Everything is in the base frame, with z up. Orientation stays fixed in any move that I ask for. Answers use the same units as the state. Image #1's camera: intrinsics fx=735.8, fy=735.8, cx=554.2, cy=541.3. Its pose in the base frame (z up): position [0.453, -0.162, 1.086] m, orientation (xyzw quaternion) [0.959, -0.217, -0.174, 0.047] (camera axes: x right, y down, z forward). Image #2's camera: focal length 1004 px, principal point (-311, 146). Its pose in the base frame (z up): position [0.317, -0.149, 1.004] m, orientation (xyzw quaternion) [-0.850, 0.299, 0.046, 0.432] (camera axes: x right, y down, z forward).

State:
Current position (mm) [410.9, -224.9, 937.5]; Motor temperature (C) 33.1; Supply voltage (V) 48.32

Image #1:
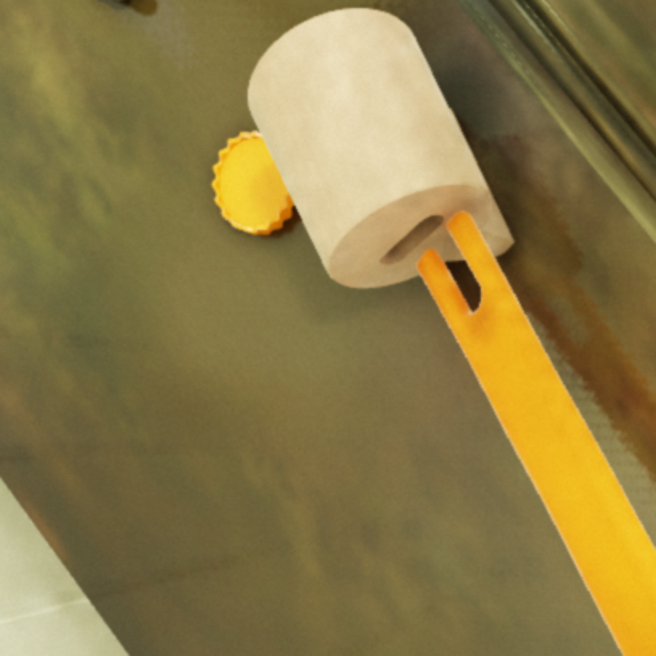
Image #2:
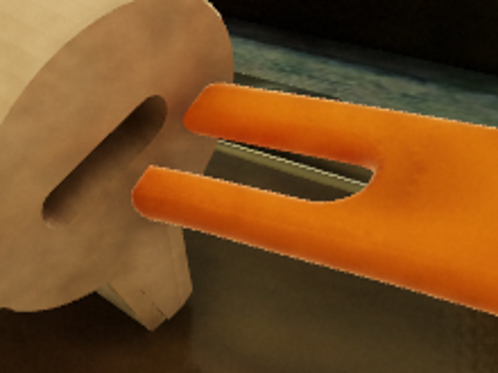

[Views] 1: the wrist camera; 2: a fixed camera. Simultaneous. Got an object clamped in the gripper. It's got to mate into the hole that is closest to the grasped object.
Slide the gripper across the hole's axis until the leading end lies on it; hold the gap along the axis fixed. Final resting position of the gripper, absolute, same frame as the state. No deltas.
[403.4, -224.9, 938.2]
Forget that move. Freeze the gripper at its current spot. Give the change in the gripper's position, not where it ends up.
[0.0, 0.0, 0.0]
